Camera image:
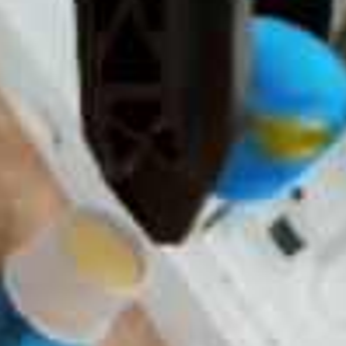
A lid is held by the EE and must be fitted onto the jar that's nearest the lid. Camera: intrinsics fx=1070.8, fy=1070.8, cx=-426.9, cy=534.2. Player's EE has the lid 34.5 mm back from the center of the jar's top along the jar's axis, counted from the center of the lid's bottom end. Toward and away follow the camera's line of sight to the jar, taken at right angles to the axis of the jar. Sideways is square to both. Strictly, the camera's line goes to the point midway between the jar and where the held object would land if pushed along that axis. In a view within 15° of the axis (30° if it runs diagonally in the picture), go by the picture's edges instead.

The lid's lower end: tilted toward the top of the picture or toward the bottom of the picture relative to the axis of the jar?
down
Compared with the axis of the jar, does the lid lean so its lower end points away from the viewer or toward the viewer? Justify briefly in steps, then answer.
If it were straight, the lid would be seen about 63° from end-on
It's seen about 56° from end-on
Its tail end leans 63 - 56 = 7° toward the viewer, so its lower end points away from the viewer
Final answer: away
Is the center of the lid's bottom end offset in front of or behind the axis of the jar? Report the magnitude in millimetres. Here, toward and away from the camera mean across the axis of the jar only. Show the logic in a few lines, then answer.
Lower end at (219,143), jar at (104,249)
Gap along the axis ≈ 34.5 mm
Pushed straight on, it lands at (105,248)
Its miss has a component of 1.4 px away from the viewer
Scale that way ≈ 2.59 px/mm
Offset = 1.4 / 2.59 = 0.5 mm
Final answer: 0.5 mm behind
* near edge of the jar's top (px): (78,274)
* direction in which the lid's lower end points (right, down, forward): [-0.13, 0.41, 0.90]
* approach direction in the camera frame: [-0.27, 0.42, 0.87]
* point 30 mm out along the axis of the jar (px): (202,159)
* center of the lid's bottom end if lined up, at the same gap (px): (218,144)
